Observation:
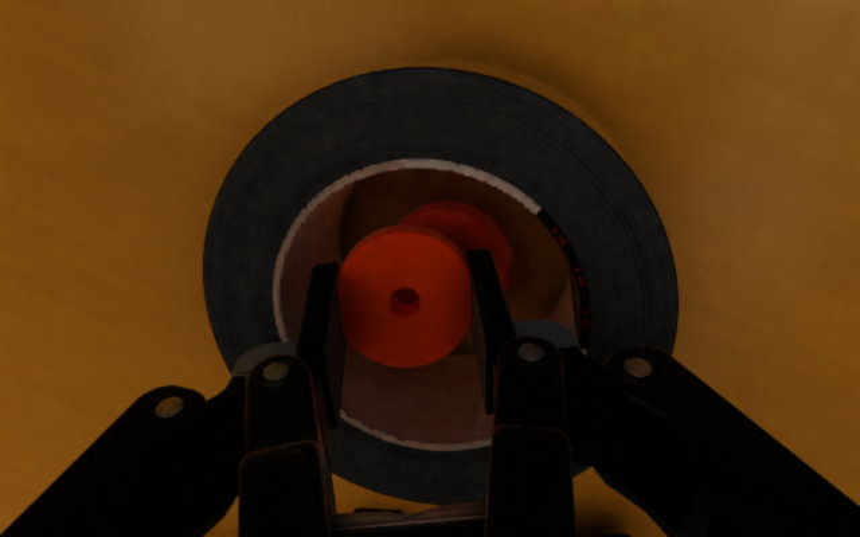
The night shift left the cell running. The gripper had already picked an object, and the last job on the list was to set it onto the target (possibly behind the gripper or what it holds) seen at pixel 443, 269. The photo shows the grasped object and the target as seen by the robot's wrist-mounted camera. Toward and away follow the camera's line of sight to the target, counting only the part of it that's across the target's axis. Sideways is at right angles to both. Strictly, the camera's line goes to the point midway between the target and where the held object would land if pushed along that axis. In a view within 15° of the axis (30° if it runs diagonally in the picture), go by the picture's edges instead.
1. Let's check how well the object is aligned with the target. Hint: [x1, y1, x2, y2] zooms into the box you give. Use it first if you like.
[250, 100, 560, 410]
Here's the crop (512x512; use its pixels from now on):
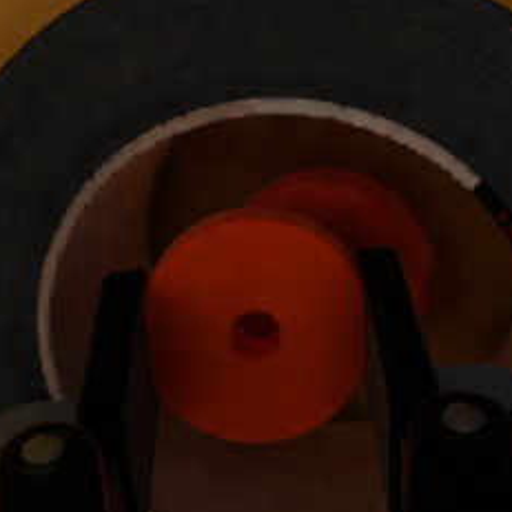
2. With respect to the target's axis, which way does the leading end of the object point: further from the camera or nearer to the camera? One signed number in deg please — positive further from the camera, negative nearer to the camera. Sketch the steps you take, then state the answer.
Leading end at [257, 315]
10 mm back along its center line: [256, 335]
If it were straight, that would be at [243, 341]
The difference has a component of 10.4 px nearer to the camera
At about 5.85 px/mm, that's 10.4 / 5.85 = 1.8 mm
Its rear end leans asin(1.8 / 10) = 10° that way, so its leading end points further from the camera
Answer: 10
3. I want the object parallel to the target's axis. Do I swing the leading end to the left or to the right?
Right
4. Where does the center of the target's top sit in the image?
[318, 281]
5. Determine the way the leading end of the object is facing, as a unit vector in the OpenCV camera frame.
[-0.03, -0.27, 0.96]
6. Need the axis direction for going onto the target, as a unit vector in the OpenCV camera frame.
[0.17, -0.37, 0.91]
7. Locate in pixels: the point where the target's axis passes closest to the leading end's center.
[303, 319]
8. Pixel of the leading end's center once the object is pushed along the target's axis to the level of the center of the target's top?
[276, 278]
